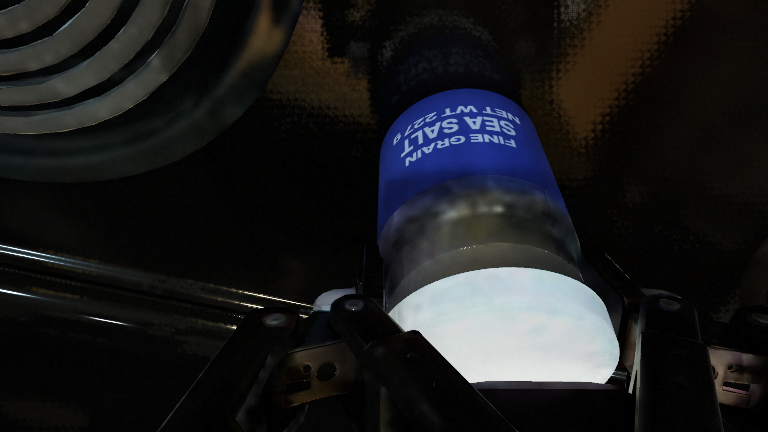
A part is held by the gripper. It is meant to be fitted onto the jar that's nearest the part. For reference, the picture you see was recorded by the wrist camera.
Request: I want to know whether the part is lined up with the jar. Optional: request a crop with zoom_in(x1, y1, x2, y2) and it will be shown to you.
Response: zoom_in(310, 82, 660, 432)
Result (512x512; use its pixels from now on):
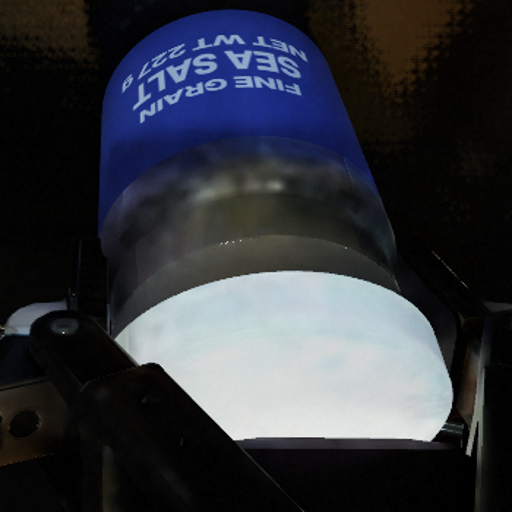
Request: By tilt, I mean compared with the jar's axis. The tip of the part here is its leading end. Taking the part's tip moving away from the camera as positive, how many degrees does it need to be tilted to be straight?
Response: 3°
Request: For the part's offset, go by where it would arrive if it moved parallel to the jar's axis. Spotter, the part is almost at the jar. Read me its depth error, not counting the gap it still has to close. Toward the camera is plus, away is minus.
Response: -5 mm
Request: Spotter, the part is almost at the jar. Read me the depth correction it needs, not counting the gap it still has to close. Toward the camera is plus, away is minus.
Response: +5 mm
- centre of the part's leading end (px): [263, 375]
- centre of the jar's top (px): [256, 340]
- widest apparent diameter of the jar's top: 296 px
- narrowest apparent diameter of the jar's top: 180 px
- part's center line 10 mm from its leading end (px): [271, 421]
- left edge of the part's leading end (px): [104, 397]
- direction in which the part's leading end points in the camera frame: [-0.01, -0.70, 0.72]
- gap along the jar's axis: 5 mm
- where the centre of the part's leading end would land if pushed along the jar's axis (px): [259, 354]
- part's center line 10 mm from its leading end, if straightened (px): [272, 420]
